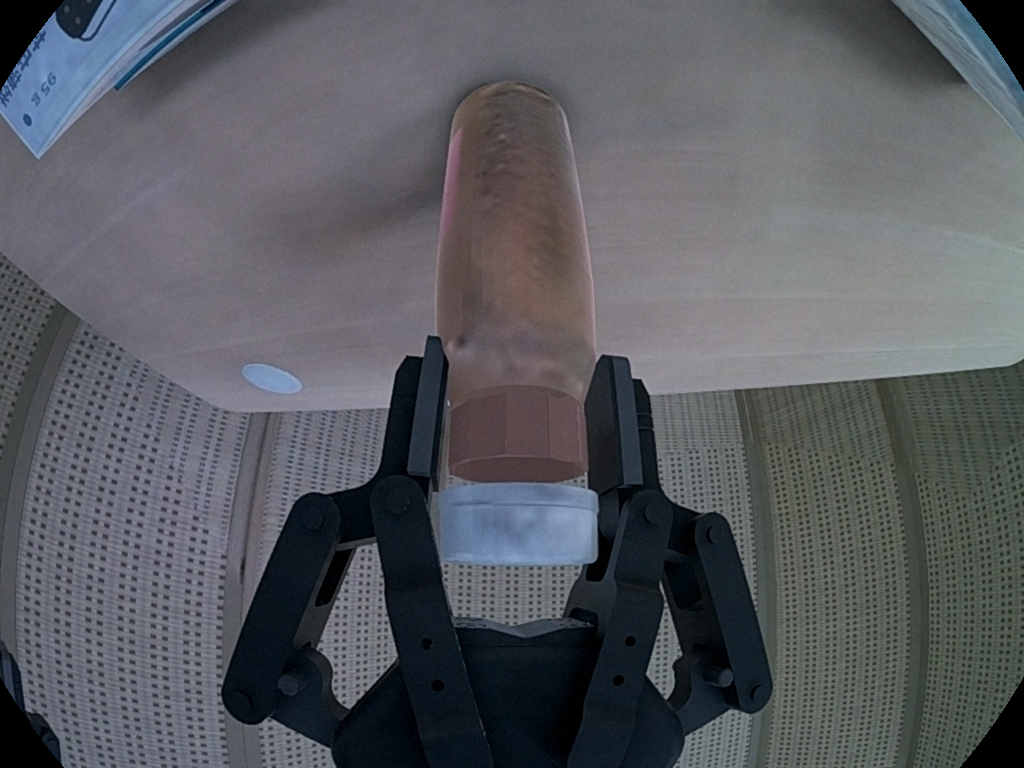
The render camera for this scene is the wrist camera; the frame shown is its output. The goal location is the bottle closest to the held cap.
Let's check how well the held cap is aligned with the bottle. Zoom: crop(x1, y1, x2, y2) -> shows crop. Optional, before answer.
crop(430, 390, 670, 630)
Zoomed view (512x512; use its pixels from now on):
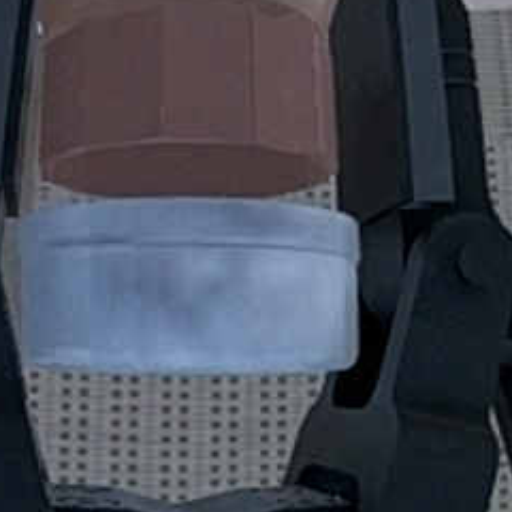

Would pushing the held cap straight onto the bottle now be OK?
No. Move the held cap 6 mm toward the viewer. Then push it straight on.
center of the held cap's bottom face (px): [188, 230]
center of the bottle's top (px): [186, 178]
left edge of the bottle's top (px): [37, 174]
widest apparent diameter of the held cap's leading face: 338 px
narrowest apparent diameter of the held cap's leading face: 57 px
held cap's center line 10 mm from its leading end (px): [187, 311]
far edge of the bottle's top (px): [186, 206]
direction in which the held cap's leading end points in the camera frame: [0.01, -0.90, 0.43]
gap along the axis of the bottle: 5 mm
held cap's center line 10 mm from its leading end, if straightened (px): [187, 311]
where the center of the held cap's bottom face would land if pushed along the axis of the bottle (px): [188, 188]
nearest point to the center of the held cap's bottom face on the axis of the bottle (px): [185, 222]
